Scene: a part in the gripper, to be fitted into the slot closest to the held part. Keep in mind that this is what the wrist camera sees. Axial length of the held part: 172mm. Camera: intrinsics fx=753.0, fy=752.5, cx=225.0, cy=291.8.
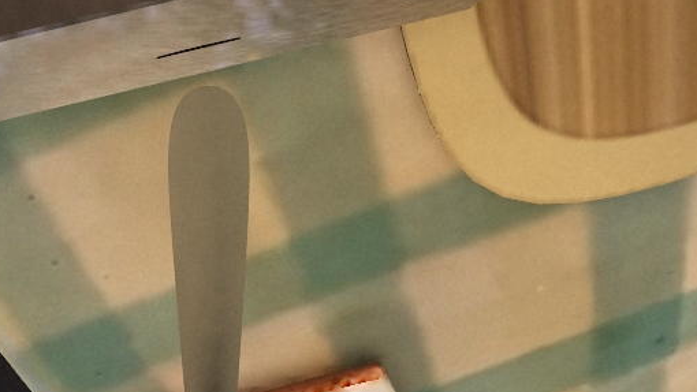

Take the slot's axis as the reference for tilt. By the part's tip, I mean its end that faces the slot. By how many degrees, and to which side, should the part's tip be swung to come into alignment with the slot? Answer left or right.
13 degrees, left
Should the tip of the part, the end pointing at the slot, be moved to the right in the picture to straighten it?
No
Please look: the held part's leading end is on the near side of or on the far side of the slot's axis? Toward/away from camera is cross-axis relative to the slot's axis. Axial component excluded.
Near side
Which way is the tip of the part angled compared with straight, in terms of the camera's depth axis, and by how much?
Toward the camera, 6°
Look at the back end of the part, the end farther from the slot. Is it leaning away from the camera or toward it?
Away
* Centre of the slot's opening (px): (198,47)
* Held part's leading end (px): (208,86)
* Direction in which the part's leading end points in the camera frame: [-0.01, -0.98, -0.21]
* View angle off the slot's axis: 78°
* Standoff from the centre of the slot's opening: 8 mm
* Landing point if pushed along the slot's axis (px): (198,44)
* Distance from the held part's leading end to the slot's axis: 3 mm
